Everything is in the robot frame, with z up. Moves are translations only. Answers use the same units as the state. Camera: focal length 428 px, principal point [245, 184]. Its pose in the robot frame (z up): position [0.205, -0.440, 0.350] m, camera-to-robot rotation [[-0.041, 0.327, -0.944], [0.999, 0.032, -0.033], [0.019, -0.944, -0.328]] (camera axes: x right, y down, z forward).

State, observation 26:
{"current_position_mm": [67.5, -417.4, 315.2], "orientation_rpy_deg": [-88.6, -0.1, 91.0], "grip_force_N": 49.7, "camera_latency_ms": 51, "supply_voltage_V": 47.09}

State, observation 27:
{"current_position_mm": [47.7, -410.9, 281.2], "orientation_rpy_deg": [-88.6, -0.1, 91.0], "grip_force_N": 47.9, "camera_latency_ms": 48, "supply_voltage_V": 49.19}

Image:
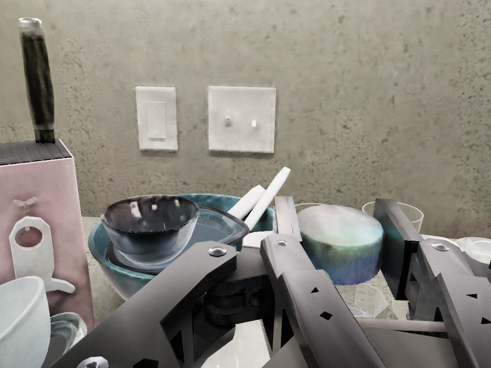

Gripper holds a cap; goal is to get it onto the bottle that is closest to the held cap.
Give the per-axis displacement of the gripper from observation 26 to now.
[-19.8, 6.5, -34.0]

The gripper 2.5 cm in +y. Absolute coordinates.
[47.7, -385.9, 281.2]

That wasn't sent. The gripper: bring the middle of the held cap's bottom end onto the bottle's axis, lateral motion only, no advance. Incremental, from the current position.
[-3.6, 9.2, 0.0]
